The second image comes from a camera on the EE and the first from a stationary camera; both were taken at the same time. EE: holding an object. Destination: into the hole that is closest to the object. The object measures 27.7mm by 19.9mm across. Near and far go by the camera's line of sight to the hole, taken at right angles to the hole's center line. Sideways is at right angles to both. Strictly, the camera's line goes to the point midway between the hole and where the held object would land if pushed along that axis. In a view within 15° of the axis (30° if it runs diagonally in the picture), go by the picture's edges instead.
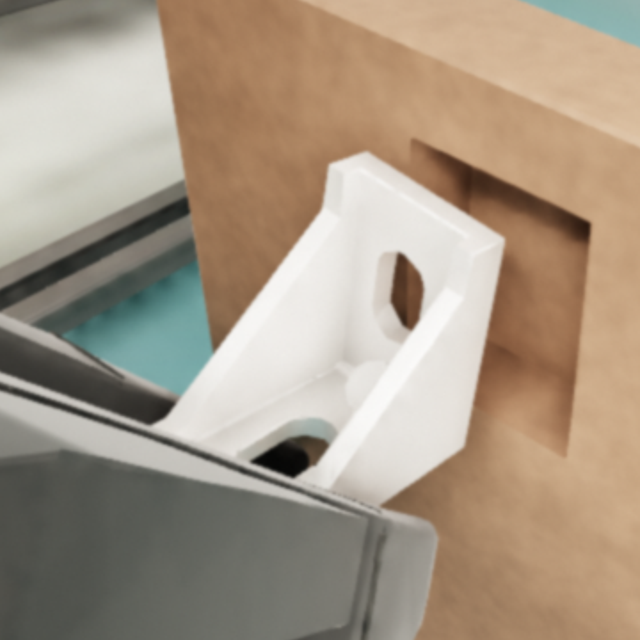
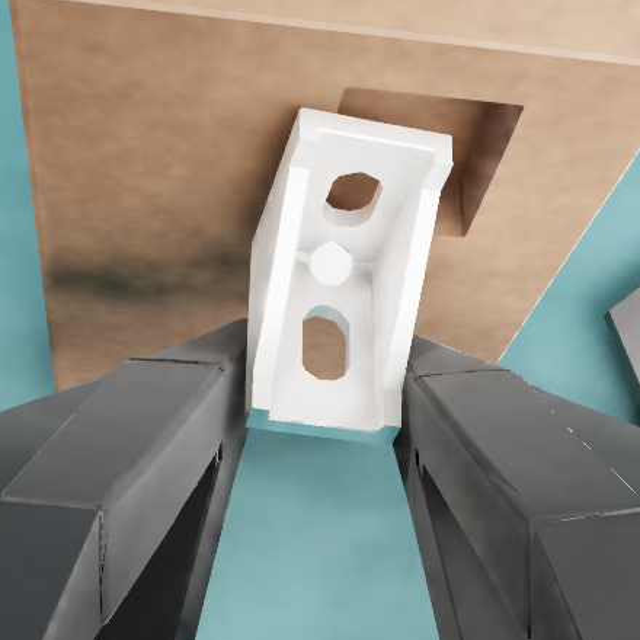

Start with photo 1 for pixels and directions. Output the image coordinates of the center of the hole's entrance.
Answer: (489, 304)

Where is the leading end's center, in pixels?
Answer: (414, 304)

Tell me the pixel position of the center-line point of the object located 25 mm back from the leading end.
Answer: (212, 410)

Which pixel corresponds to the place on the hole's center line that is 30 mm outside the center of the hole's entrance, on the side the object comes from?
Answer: (260, 473)

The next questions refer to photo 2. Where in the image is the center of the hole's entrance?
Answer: (407, 169)

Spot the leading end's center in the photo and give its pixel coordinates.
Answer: (347, 192)

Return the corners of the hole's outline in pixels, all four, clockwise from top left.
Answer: (339, 85), (530, 106), (464, 237), (303, 223)

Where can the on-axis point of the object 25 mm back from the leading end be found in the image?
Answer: (345, 361)

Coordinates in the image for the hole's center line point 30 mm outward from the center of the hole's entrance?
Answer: (413, 384)

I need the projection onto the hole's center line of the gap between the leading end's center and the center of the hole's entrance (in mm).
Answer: 3.1 mm

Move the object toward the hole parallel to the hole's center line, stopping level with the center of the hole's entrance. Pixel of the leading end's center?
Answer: (347, 172)

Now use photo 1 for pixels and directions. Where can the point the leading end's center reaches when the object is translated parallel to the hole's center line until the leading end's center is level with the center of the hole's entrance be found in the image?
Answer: (434, 290)

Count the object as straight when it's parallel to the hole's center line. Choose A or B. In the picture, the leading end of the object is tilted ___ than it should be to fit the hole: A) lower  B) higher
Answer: A

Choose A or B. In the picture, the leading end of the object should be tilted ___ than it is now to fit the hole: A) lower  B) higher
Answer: B

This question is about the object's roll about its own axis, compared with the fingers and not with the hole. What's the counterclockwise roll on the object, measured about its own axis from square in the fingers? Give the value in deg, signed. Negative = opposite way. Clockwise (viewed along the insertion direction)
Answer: -13

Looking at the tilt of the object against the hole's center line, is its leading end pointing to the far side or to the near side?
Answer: far side

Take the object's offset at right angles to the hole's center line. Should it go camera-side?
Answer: Yes.

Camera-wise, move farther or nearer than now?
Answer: Nearer

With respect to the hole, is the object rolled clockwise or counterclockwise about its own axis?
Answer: clockwise

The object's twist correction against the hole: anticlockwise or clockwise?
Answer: The twist correction is anticlockwise.
